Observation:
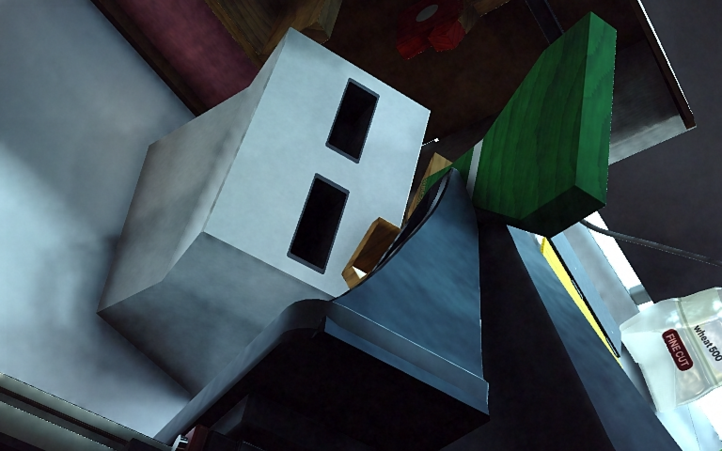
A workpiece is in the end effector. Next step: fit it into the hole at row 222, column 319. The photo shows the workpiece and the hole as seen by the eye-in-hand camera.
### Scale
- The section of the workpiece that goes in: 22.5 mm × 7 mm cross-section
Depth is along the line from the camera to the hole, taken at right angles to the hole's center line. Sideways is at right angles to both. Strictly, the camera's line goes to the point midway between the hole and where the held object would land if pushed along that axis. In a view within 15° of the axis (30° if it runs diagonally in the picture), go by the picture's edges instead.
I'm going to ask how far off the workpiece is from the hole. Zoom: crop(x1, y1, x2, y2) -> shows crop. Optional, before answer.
crop(200, 31, 620, 451)
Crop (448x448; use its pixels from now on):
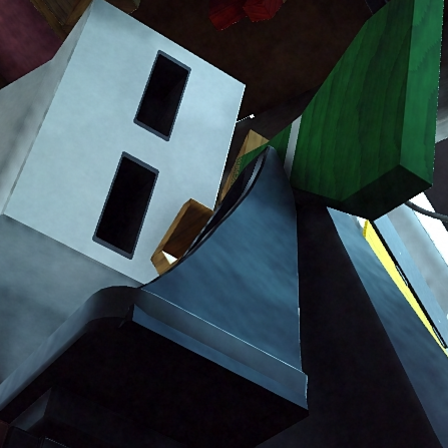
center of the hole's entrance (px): x=127, y=203
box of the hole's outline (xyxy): [95, 155, 156, 254]
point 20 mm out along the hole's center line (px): x=165, y=167
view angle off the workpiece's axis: 38 deg
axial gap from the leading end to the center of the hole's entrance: 6 mm
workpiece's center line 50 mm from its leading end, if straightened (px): x=285, y=170
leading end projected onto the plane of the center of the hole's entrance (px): x=151, y=274
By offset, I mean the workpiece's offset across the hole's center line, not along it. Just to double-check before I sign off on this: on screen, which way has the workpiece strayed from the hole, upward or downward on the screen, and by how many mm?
Downward, 17 mm
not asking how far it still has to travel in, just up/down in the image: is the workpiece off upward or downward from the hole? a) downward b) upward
a
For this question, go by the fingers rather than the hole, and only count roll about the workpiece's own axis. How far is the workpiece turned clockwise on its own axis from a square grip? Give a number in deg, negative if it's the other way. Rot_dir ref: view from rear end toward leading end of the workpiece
-1
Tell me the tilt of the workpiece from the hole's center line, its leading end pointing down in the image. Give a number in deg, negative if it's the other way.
-1
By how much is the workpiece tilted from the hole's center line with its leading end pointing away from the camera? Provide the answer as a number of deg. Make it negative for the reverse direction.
-1
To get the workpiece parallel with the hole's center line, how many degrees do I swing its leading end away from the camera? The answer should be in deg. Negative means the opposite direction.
1
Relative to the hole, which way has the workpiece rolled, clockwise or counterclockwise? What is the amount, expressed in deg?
0 deg
